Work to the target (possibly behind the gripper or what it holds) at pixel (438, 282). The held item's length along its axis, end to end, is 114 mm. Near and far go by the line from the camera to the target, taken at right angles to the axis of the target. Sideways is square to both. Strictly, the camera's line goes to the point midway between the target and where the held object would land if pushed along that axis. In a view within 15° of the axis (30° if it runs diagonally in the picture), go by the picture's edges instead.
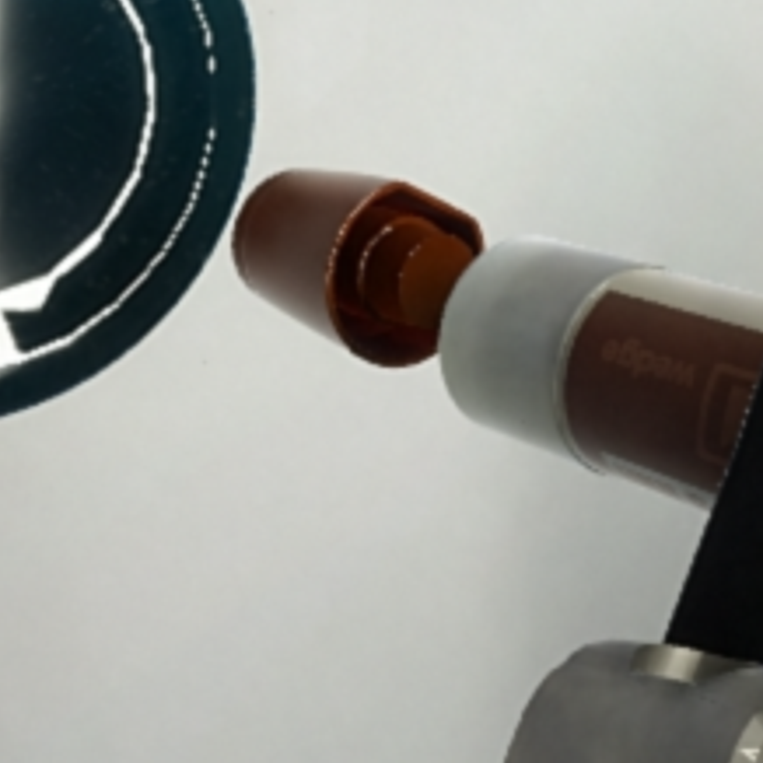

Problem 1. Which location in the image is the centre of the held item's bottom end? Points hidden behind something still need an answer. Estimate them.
[517, 332]

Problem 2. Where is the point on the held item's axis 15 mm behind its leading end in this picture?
[625, 367]

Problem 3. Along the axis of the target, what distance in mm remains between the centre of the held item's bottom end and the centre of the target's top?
11.5 mm

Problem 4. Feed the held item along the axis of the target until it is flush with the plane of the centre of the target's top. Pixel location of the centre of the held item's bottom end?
[445, 308]

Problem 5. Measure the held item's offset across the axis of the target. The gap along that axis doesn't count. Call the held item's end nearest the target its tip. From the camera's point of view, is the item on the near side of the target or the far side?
The far side.

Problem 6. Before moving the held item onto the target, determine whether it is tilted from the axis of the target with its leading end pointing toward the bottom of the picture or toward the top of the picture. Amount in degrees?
0 degrees

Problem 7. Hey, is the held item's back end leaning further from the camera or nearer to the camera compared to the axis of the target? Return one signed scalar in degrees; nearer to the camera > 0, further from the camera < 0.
-1

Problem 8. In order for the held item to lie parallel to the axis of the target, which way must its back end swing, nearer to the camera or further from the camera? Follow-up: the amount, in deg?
1 degree nearer

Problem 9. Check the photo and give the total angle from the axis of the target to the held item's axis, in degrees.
1
